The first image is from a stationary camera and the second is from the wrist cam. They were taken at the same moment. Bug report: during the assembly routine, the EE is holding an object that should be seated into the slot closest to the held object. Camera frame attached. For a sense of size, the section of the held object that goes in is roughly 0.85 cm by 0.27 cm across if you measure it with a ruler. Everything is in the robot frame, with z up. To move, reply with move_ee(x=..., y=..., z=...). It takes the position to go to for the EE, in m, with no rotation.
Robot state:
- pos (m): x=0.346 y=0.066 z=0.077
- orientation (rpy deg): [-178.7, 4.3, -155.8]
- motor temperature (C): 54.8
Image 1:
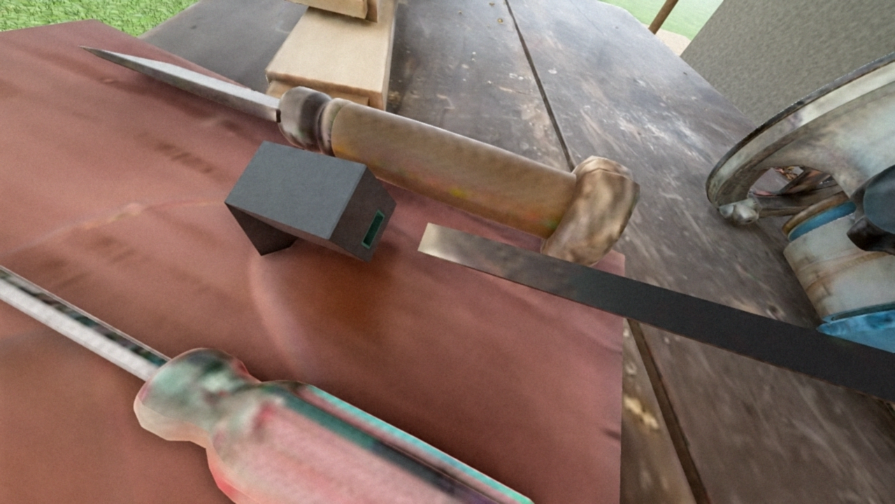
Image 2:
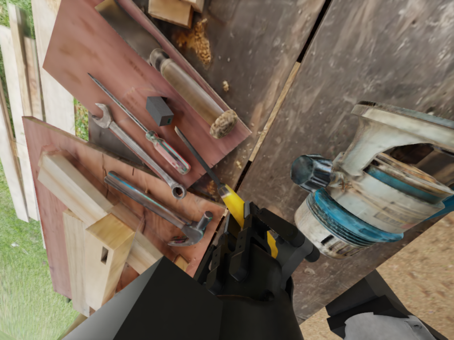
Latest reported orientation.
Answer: [-178.7, 4.3, -155.8]
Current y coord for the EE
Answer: 0.066 m
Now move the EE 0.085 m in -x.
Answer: move_ee(x=0.261, y=0.066, z=0.077)
